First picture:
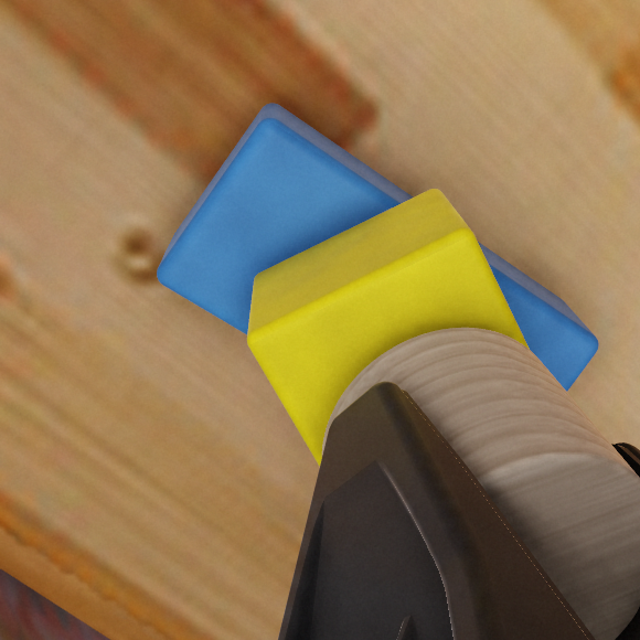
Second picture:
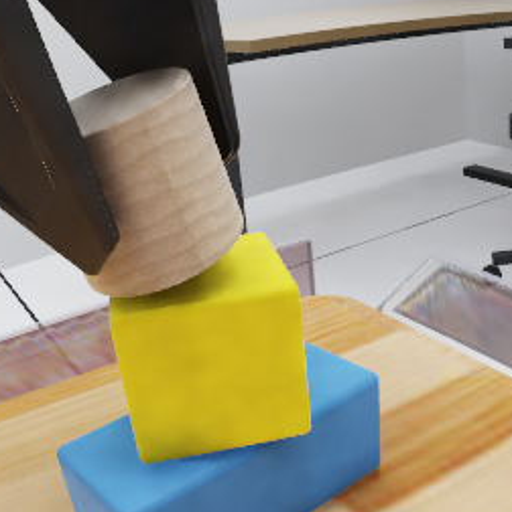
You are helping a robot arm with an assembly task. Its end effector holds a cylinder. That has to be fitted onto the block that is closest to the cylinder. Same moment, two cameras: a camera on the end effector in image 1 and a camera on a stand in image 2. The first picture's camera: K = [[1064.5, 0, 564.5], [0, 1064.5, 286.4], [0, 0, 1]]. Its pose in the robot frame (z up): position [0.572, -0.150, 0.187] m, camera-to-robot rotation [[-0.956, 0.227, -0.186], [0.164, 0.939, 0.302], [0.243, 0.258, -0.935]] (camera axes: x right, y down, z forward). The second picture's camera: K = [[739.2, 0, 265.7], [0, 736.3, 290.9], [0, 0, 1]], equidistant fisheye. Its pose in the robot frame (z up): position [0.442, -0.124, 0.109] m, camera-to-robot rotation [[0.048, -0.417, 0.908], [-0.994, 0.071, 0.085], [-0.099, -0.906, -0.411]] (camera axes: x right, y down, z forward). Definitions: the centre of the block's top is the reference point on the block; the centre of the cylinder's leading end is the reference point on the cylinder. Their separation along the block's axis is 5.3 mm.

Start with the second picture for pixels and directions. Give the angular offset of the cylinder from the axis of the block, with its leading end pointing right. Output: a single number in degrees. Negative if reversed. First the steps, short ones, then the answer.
Leading end at [164, 247]
20 mm back along its center line: [123, 151]
If it were straight, that would be at [147, 141]
The difference has a component of 25.7 px left
At about 5.8 px/mm, that's 25.7 / 5.8 = 4.4 mm
Its rear end leans asin(4.4 / 20) = 13° that way, so its leading end points right
Final answer: 13
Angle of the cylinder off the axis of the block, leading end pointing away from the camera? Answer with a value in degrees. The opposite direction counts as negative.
6
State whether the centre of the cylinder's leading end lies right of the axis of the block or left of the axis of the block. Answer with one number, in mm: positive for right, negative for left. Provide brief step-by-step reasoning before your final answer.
Leading end at [164, 247], block at [194, 268]
Gap along the axis ≈ 5.3 mm
Pushed straight on, it lands at [168, 274]
Its miss has a component of 26.4 px left
Scale that way ≈ 5.4 px/mm
Offset = 26.4 / 5.4 = 4.9 mm
Final answer: -4.9
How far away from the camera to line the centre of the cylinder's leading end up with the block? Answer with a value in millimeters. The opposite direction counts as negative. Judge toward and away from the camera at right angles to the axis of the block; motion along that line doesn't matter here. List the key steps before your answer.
The second picture: leading end at [164, 247], block at [194, 268]
The first picture: leading end at [443, 436], block at [416, 392]
Let g be the gap along the axis, d the offset away from the second picture's camera, and s the offset to the right in the second picture
s ≈ -4.9 mm
In the second picture it looks 4.6 mm out along the axis: 0.93 g + 0.37 d + 0.01 s = 4.6
In the first picture it looks 1.5 mm across the axis (right is positive): -0.99 d - 0.13 s = 1.5
Solving: g = 5.3 mm, d = -0.9 mm
Final answer: 0.9
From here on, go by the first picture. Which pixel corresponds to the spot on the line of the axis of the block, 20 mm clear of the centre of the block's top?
[437, 455]
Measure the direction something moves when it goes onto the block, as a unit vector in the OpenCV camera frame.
[-0.24, -0.26, 0.93]
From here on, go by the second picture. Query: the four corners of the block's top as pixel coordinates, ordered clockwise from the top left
[107, 255], [265, 228], [300, 285], [107, 319]
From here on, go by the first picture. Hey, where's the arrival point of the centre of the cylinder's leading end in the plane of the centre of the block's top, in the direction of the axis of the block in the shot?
[438, 420]
